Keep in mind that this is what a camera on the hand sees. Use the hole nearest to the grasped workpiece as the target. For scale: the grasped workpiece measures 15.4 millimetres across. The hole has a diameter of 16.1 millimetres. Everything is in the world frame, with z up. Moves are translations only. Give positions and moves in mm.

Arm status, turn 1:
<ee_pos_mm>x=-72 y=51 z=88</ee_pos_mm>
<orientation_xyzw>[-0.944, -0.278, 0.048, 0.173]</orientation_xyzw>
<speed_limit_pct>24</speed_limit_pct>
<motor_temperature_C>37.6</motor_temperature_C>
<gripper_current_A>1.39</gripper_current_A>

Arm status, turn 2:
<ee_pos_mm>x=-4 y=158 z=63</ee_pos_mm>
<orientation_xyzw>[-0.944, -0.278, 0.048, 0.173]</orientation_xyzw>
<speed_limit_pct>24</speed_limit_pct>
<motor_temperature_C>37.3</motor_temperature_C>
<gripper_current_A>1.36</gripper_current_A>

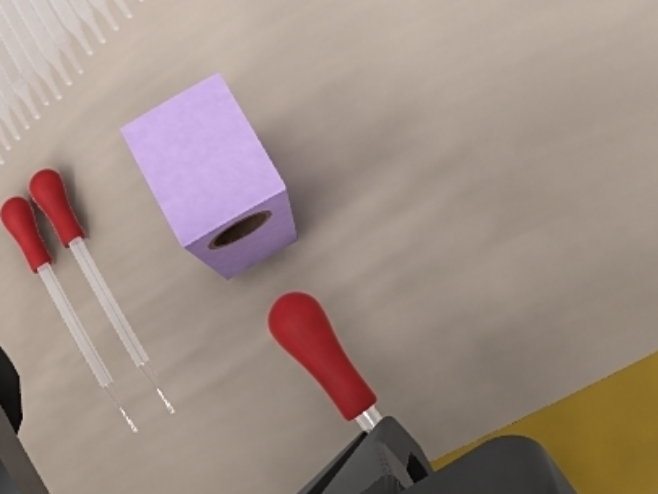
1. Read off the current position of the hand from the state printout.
x=-4 y=158 z=63
